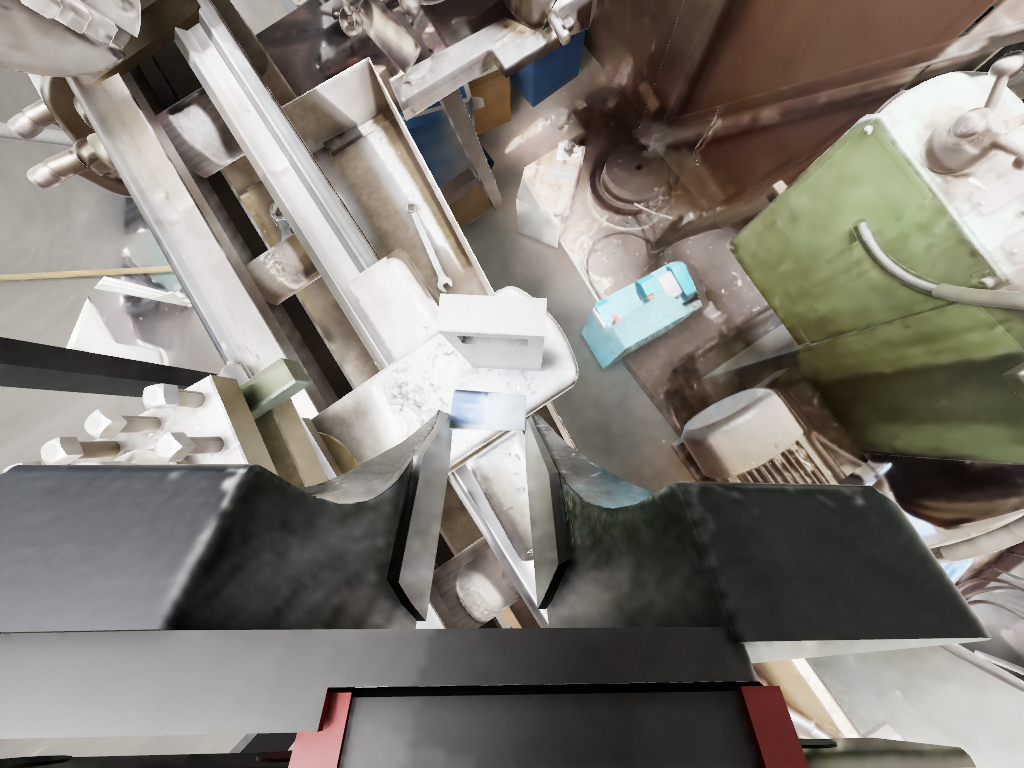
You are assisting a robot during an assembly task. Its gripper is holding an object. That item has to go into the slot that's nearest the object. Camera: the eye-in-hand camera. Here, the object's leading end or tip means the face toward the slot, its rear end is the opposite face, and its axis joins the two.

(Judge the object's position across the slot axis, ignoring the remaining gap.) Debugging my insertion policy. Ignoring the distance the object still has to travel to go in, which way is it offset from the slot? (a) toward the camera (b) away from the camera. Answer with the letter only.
a

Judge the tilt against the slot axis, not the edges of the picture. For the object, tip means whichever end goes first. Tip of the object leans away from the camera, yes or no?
No

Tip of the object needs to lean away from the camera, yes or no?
Yes
